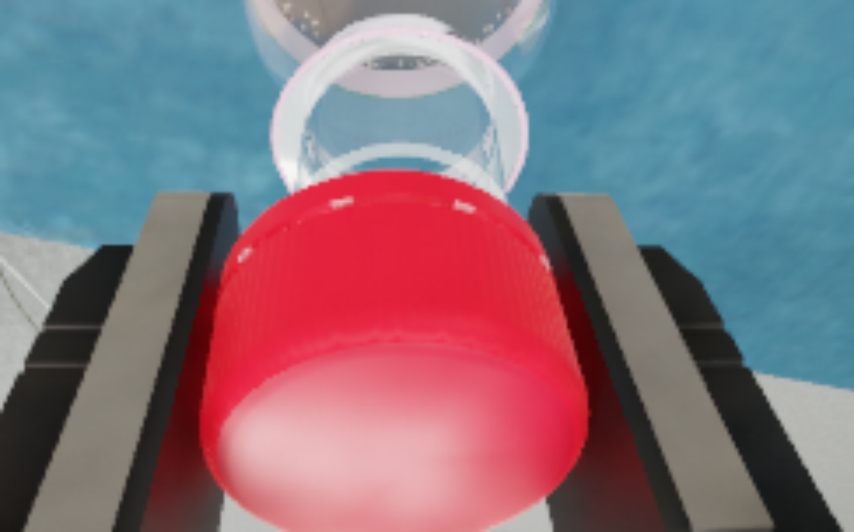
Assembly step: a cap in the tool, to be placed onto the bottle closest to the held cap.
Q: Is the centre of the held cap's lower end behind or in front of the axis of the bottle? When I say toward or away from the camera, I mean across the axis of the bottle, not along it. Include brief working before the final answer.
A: Leading end at (386, 305), bottle at (400, 234)
Gap along the axis ≈ 14.5 mm
Pushed straight on, it lands at (388, 206)
Its miss has a component of 28.2 px toward the viewer
Scale that way ≈ 6.84 px/mm
Offset = 28.2 / 6.84 = 4.1 mm
=> in front
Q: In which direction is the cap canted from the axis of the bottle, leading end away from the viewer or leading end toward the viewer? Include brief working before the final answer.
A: Leading end at (386, 305)
10 mm back along its center line: (392, 390)
If it were straight, that would be at (385, 394)
The difference has a component of 3.7 px toward the viewer
At about 7.06 px/mm, that's 3.7 / 7.06 = 0.5 mm
Its tail end leans asin(0.5 / 10) = 3° that way, so its leading end points away from the viewer
=> away
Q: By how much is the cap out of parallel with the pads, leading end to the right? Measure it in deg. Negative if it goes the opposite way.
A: -1
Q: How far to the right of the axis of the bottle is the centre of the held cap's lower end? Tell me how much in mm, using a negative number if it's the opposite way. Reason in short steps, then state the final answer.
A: Leading end at (386, 305), bottle at (400, 234)
Gap along the axis ≈ 14.5 mm
Pushed straight on, it lands at (388, 206)
Its miss has a component of 12.4 px to the left
Scale that way ≈ 9.04 px/mm
Offset = 12.4 / 9.04 = 1.4 mm
=> -1.4
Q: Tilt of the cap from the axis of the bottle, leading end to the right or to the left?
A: left
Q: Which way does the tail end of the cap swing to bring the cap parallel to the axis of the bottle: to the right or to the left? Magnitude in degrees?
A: left, 3 deg
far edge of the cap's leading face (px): (387, 406)
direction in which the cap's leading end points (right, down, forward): [-0.05, -0.65, 0.76]
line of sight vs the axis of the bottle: 42 deg
